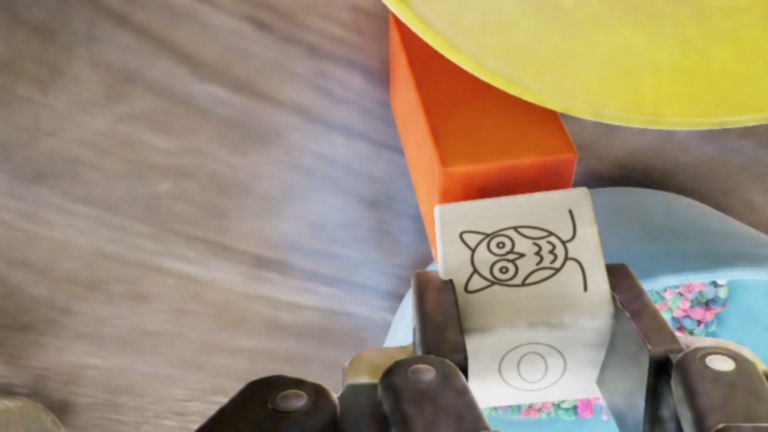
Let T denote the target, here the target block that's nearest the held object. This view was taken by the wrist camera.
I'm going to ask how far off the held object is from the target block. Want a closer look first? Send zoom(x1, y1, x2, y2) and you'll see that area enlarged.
zoom(330, 80, 670, 420)
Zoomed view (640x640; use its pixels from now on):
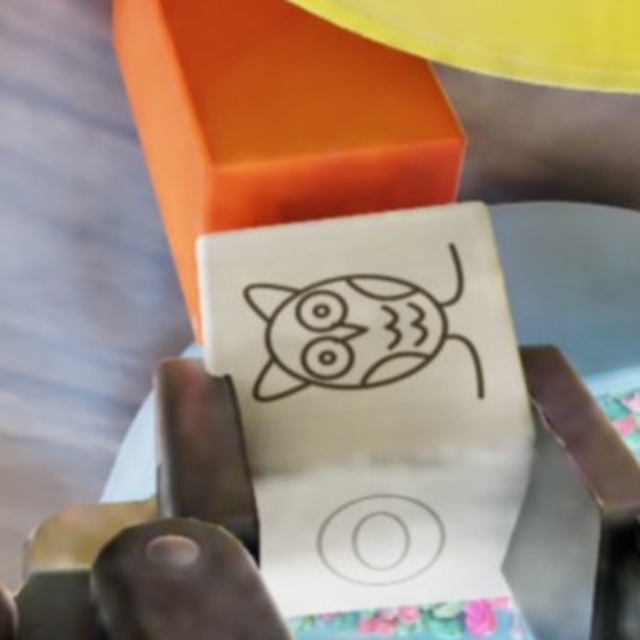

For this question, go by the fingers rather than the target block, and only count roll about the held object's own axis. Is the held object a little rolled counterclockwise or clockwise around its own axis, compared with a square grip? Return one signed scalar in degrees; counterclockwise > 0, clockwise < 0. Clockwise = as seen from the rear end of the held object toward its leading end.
10
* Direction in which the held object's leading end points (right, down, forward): [-0.02, -0.78, 0.63]

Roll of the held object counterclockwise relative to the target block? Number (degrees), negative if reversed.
10

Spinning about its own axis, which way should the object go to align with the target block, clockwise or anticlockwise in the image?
It should go clockwise.

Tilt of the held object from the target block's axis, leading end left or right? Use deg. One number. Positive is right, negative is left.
10

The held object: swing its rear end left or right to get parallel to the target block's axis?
Right
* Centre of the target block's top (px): (328, 250)

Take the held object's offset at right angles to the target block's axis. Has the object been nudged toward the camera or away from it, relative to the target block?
Away from it
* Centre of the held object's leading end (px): (346, 300)

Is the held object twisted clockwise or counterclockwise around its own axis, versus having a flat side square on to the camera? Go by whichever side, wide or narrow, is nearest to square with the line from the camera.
Clockwise
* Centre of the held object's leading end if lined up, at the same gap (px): (345, 295)
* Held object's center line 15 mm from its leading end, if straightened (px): (386, 404)
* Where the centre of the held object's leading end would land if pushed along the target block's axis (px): (329, 255)
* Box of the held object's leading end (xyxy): [194, 194, 486, 391]
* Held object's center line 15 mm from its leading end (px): (363, 415)

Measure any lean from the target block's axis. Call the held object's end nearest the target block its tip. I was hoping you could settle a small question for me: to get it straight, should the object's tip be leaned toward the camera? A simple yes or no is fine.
No

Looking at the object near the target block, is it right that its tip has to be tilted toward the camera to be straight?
No
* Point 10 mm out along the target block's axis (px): (352, 314)
